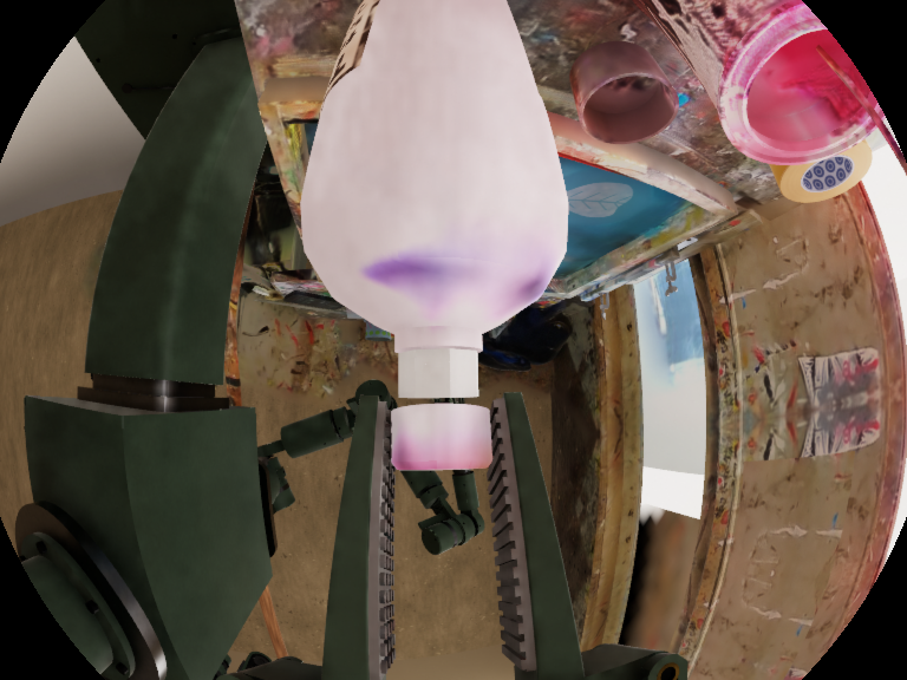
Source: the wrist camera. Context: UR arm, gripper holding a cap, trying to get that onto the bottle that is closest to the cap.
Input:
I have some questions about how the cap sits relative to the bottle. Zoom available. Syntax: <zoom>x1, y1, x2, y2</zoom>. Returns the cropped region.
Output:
<zoom>350, 350, 510, 510</zoom>
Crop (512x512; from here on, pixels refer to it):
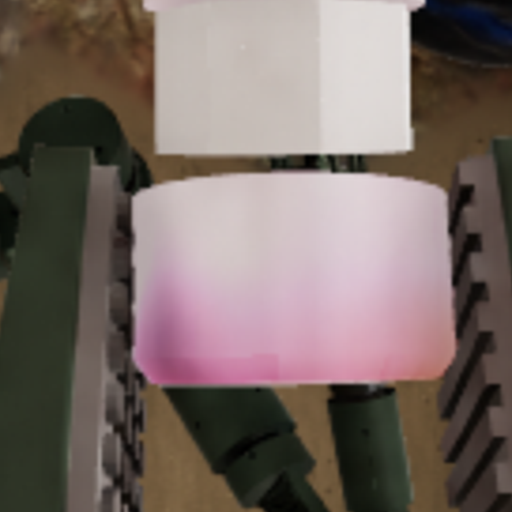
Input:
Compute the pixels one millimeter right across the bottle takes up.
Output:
11.6
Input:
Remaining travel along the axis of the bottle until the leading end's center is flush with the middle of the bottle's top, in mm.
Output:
4 mm
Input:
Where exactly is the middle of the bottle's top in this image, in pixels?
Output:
(286, 152)
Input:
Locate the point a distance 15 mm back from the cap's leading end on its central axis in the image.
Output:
(295, 373)
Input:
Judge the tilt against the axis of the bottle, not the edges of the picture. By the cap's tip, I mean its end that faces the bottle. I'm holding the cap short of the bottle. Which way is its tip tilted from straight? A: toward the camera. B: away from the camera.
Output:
B
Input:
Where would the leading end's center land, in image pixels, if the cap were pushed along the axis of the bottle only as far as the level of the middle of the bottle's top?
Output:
(289, 152)
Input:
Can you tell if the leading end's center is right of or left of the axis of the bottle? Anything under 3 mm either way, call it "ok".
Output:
ok
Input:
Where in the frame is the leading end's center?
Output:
(290, 203)
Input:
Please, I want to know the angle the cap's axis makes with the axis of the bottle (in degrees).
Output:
14 deg
